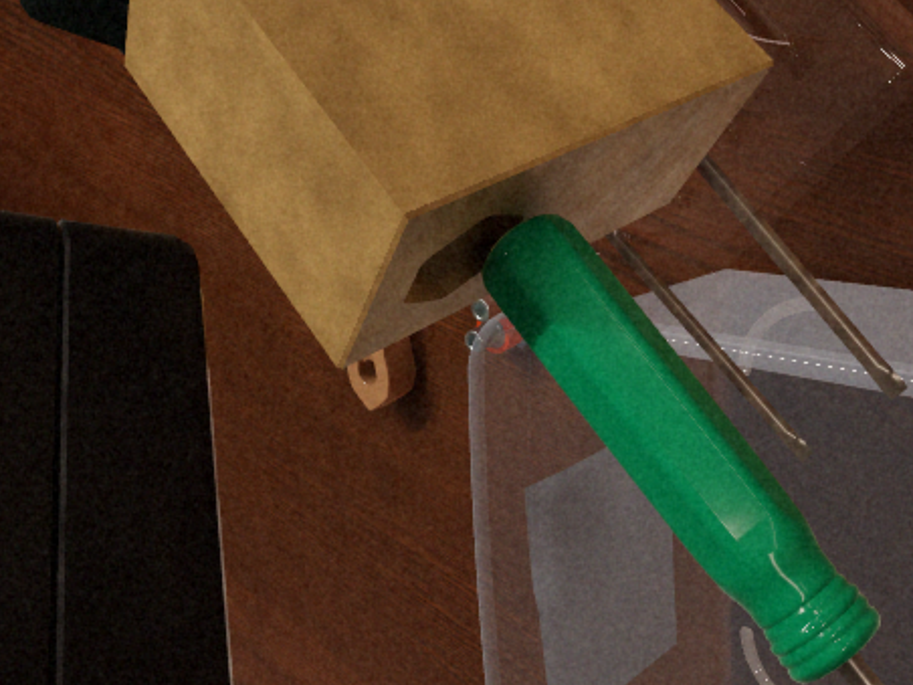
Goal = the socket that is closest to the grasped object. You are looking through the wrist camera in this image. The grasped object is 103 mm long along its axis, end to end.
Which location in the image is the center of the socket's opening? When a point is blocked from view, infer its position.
(464,259)

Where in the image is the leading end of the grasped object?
(513,236)

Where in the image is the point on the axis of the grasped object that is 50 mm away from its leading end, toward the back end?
(824,631)

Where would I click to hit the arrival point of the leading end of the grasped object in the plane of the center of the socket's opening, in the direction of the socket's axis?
(506,226)

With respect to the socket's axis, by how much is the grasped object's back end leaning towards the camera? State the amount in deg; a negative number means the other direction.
0

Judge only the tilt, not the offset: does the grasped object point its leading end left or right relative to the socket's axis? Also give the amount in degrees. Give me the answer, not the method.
right, 1°
